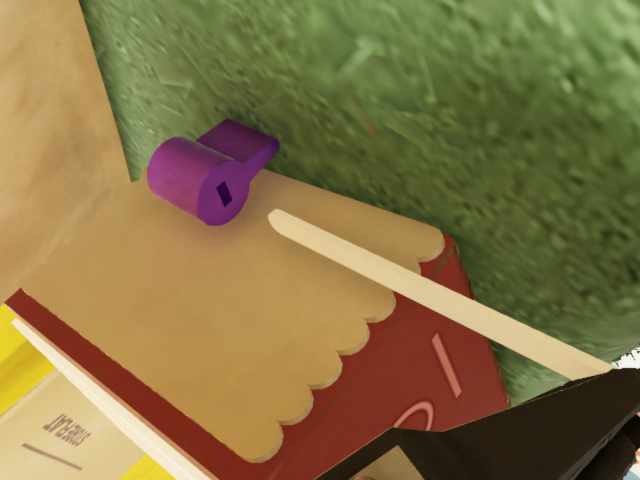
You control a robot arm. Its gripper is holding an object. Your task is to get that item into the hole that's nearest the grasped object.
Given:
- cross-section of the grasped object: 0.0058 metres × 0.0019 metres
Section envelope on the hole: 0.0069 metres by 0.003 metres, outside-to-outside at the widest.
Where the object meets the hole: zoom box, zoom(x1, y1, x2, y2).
zoom(140, 90, 360, 310)
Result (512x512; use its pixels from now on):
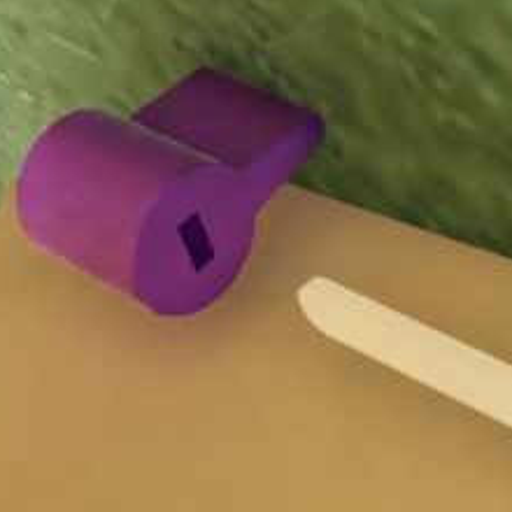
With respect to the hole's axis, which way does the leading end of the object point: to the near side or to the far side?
Far side
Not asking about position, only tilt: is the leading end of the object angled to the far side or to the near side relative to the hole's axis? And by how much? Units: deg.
7° to the far side
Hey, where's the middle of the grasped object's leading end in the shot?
(306, 297)
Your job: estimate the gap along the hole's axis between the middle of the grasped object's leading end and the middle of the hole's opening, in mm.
19.3
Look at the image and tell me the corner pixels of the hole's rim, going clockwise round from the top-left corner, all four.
(177, 227), (196, 210), (215, 256), (196, 273)
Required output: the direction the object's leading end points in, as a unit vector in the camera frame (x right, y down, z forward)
[-0.69, -0.33, 0.64]
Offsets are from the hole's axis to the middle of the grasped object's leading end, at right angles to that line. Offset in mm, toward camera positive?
3.6 mm
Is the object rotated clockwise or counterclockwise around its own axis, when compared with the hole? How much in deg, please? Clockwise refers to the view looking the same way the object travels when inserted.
3° clockwise
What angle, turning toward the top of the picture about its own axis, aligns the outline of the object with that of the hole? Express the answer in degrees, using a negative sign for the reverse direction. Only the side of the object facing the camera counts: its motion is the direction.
-3
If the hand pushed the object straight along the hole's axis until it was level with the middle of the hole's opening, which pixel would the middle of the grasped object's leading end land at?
(176, 230)
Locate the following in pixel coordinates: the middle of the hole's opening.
(196, 242)
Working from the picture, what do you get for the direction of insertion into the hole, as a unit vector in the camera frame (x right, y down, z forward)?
[-0.74, -0.38, 0.55]
